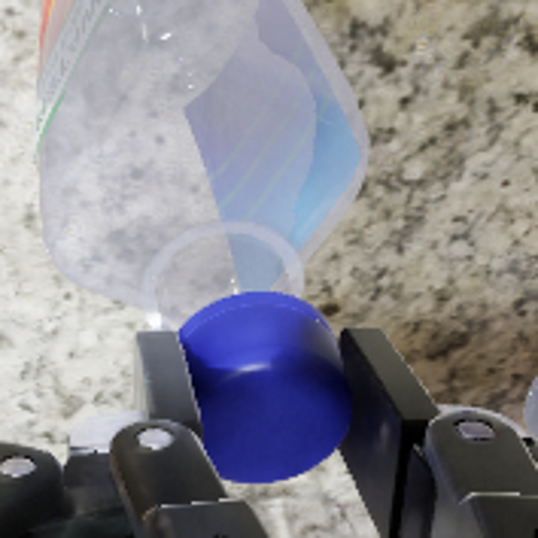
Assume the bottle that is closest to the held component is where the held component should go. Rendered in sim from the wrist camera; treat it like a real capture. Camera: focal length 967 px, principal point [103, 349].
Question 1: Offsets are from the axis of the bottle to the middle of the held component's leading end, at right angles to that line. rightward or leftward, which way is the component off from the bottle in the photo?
rightward
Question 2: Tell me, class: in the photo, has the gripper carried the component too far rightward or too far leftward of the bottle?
It has carried it too far rightward.
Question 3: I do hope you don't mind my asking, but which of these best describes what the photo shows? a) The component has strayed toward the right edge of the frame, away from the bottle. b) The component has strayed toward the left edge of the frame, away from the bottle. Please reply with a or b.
a
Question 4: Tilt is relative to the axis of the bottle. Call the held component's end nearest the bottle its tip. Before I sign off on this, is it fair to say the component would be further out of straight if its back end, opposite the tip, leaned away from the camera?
No
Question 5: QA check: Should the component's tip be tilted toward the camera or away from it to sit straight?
The tip should be tilted 5° toward the camera.
